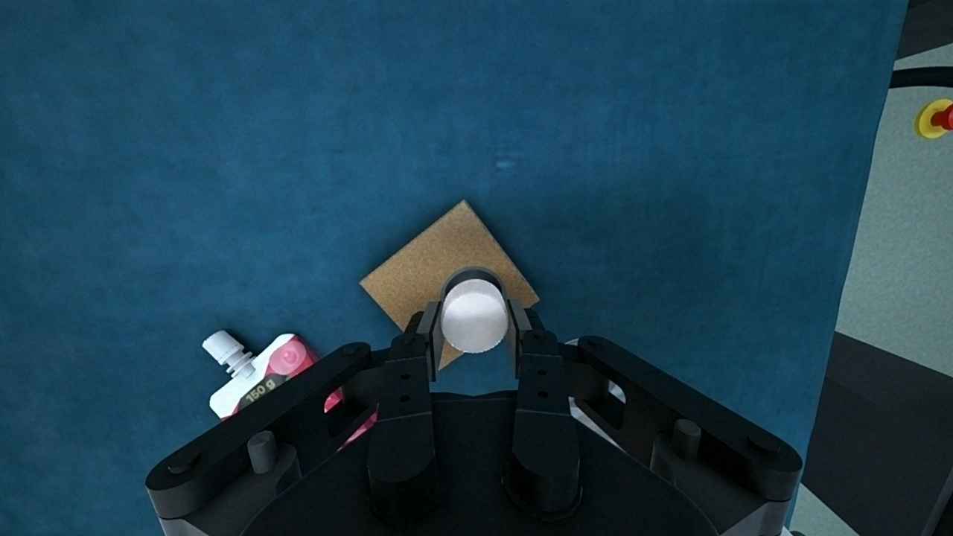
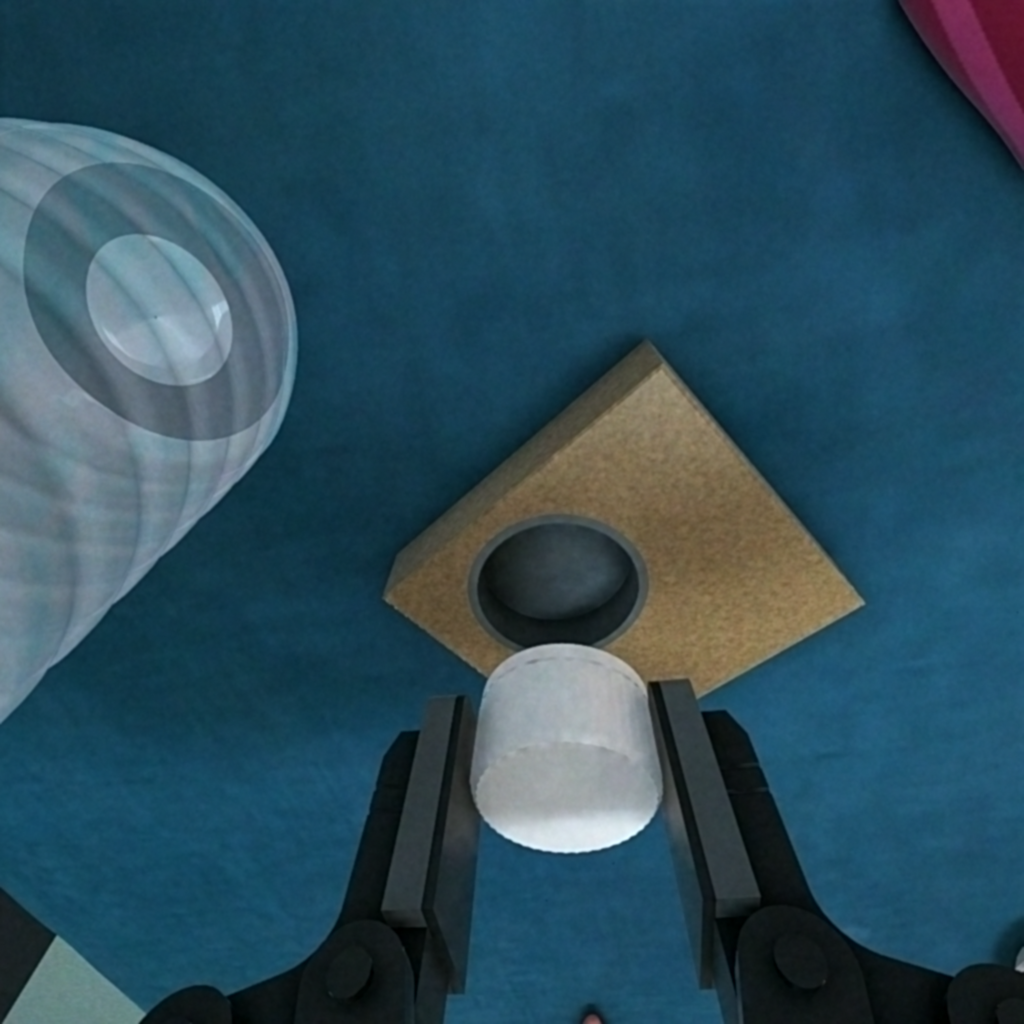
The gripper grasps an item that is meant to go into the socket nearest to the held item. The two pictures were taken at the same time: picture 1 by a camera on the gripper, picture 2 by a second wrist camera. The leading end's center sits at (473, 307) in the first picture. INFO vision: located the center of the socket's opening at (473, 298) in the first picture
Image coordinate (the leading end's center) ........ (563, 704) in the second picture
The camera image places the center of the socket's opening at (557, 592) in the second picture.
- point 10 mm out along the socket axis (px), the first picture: (473, 304)
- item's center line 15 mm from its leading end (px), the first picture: (474, 319)
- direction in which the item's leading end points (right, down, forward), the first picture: [-0.02, -0.24, 0.97]
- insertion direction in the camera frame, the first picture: [-0.01, -0.25, 0.97]
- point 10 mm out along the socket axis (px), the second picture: (559, 620)
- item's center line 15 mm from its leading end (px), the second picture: (566, 773)
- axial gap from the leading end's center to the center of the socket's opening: 28.7 mm
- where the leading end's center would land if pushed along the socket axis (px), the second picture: (557, 609)
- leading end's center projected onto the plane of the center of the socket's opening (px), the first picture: (474, 290)
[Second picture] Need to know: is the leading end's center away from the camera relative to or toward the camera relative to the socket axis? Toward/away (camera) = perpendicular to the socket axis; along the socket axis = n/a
away
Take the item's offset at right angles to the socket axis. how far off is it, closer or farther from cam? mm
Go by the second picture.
farther, 5.1 mm
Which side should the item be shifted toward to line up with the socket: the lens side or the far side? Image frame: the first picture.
the far side
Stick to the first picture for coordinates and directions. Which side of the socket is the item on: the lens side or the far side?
the lens side
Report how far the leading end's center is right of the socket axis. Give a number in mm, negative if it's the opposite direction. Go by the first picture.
0.3
